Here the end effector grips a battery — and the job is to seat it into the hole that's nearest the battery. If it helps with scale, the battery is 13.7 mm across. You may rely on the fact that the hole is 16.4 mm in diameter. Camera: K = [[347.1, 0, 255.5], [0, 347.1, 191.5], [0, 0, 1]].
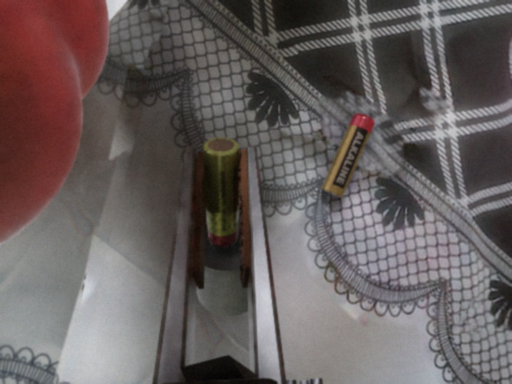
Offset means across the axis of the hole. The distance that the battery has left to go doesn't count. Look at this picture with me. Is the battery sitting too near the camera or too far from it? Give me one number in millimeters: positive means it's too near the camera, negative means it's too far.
+1 mm
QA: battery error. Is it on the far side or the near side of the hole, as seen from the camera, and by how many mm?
Near side, 1 mm
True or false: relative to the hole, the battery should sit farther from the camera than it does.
True
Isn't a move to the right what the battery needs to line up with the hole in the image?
Yes
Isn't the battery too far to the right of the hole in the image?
No
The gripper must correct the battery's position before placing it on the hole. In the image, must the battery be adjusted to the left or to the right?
To the right
